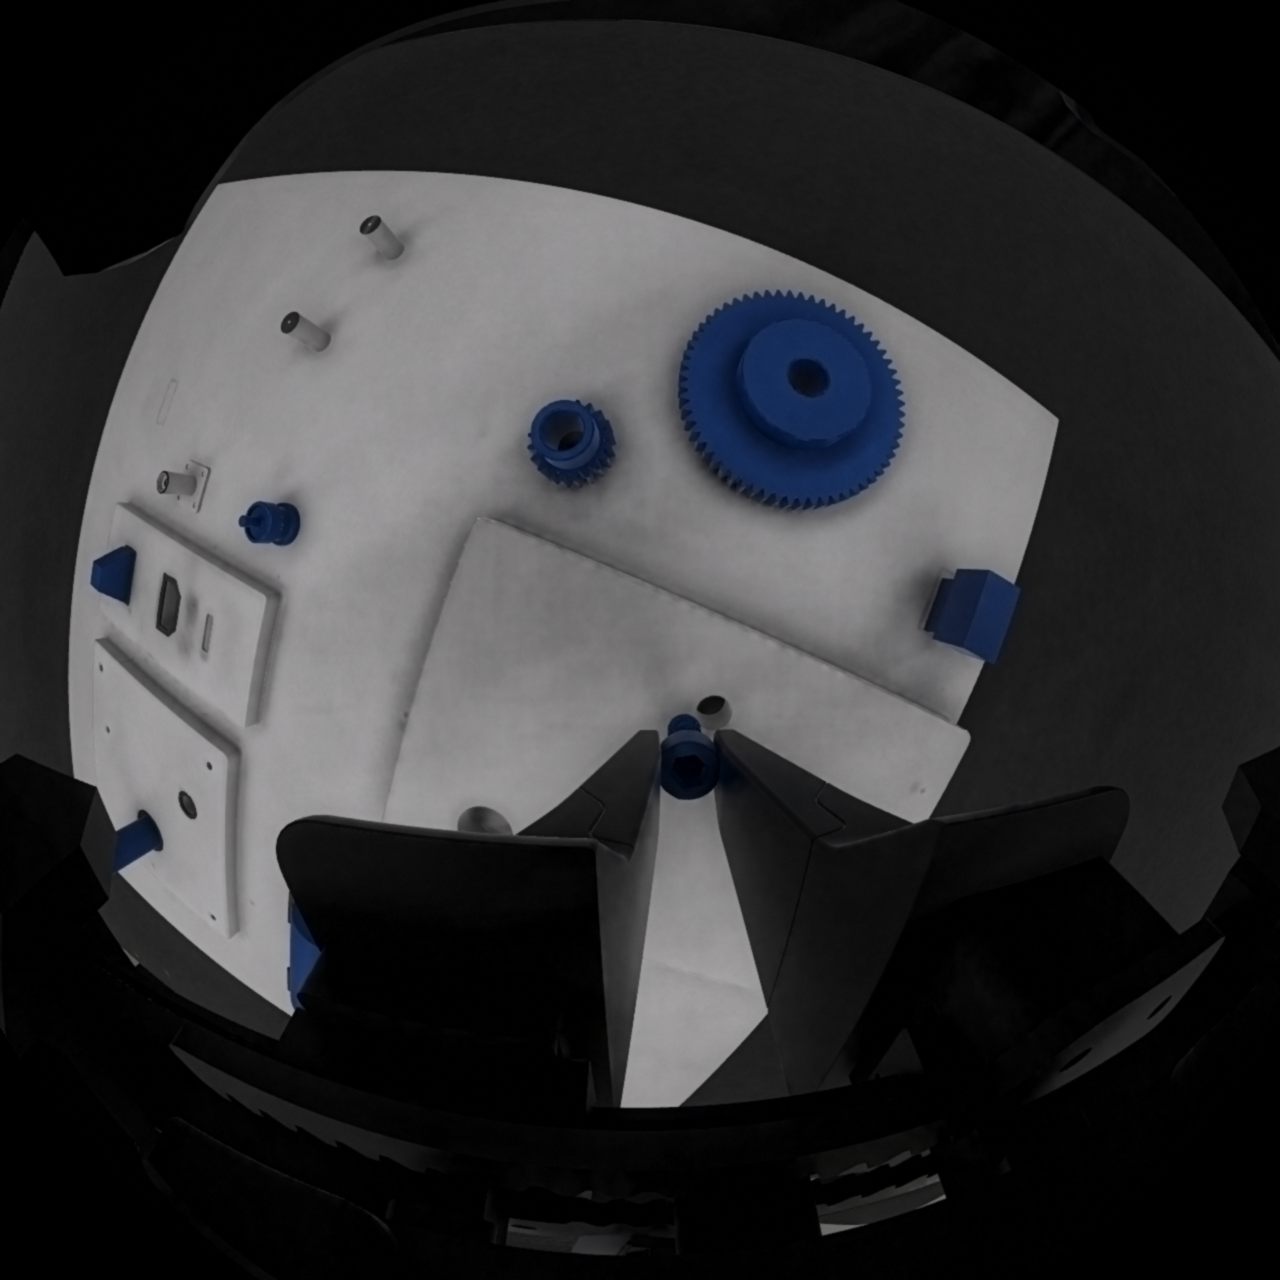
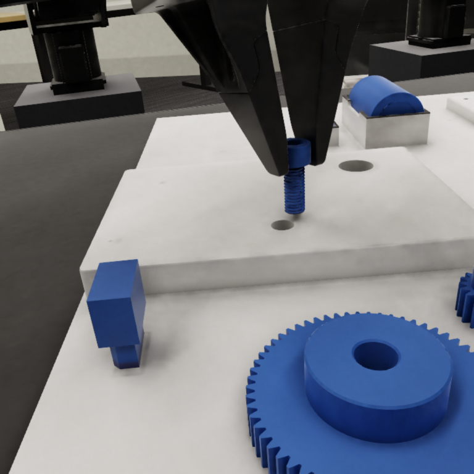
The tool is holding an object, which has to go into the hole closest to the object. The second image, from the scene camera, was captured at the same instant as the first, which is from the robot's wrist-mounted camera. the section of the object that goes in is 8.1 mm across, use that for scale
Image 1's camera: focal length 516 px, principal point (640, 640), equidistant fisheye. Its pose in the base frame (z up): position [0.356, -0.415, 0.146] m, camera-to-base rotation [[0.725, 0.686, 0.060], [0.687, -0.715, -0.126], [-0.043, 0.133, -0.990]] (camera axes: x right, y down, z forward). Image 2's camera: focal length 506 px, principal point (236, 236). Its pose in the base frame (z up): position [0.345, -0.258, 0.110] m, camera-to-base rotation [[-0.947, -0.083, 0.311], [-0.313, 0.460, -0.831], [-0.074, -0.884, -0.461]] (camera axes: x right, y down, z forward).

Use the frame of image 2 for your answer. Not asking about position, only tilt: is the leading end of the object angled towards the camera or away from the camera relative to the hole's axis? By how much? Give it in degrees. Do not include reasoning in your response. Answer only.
0°
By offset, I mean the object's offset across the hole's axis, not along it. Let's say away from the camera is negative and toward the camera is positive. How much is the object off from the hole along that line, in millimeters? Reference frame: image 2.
-6.7 mm
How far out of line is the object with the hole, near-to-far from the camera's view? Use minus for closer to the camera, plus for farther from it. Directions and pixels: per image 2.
+6.7 mm
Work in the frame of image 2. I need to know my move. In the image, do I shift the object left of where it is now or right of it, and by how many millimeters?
Left of it, 5.0 mm
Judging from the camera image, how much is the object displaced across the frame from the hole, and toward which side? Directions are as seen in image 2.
5.0 mm toward the right
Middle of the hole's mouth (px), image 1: (713, 713)
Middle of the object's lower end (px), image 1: (683, 729)
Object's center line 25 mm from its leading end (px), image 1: (688, 766)
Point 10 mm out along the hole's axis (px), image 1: (717, 724)
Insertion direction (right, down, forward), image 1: [0.04, -0.13, 0.99]
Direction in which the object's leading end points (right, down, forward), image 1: [0.04, -0.13, 0.99]
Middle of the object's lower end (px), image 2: (294, 210)
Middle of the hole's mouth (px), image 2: (282, 224)
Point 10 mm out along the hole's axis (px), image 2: (281, 201)
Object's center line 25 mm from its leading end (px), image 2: (293, 150)
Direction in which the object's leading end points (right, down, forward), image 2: [0.07, 0.88, 0.46]
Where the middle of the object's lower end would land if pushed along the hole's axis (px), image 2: (295, 217)
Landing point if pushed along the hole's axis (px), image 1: (683, 725)
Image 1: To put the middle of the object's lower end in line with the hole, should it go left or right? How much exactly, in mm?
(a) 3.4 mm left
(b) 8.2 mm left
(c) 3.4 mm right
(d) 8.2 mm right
d
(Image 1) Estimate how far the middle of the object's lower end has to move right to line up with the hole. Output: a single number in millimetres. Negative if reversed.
8.2
